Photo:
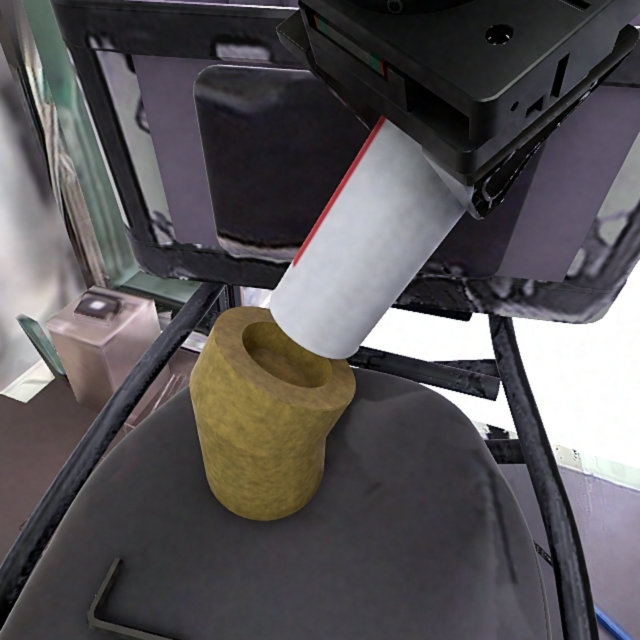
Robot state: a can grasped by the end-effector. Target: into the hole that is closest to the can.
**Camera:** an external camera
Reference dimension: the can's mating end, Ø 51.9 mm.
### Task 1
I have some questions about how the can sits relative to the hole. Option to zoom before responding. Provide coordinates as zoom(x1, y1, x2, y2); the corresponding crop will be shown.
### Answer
zoom(110, 90, 450, 430)
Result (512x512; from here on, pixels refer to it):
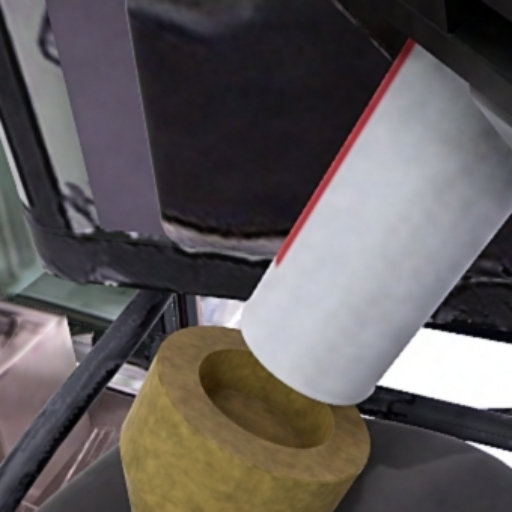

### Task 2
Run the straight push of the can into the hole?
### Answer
Not yet. Swing the can's back end 4° left and 4° farther from the camera, pivoting on its leading end. Move the can 3.7 mm left and 1.8 mm farther from the camera. Then push it straight in.

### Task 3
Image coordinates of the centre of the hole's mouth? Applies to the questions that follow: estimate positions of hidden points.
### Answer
(268, 395)

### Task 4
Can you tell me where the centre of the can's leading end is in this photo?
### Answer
(307, 349)

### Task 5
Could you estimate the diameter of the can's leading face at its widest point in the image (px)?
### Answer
155 px

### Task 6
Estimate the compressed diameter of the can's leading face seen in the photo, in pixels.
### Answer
76 px

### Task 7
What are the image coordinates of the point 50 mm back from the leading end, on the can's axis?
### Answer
(389, 231)

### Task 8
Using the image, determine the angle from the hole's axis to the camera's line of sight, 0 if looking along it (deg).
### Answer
60°

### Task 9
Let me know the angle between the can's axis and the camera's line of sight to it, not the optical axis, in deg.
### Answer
60°

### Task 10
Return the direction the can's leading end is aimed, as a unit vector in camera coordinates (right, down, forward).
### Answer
[-0.50, 0.72, 0.48]

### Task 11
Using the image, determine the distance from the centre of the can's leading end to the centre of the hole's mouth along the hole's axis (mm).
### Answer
24.3 mm

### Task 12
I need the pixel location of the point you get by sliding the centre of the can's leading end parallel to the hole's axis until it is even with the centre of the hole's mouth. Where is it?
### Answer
(276, 403)

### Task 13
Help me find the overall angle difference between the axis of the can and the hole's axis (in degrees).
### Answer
6°
